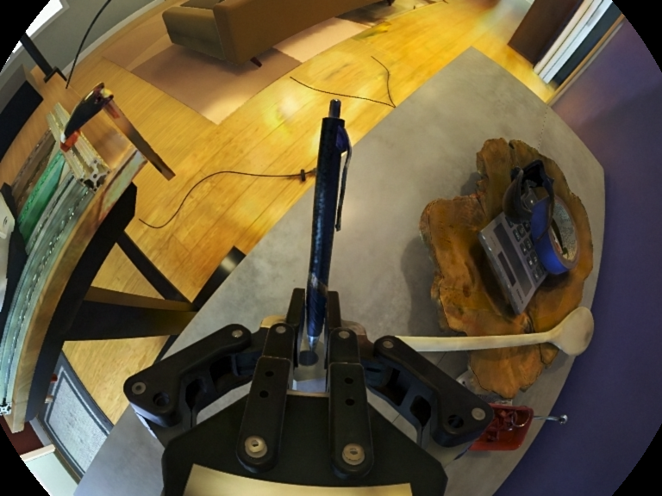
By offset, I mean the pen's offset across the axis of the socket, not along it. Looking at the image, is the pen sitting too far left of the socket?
No
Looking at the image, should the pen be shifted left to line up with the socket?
Yes
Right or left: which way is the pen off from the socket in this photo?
It's off to the right.
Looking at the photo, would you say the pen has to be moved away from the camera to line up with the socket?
No
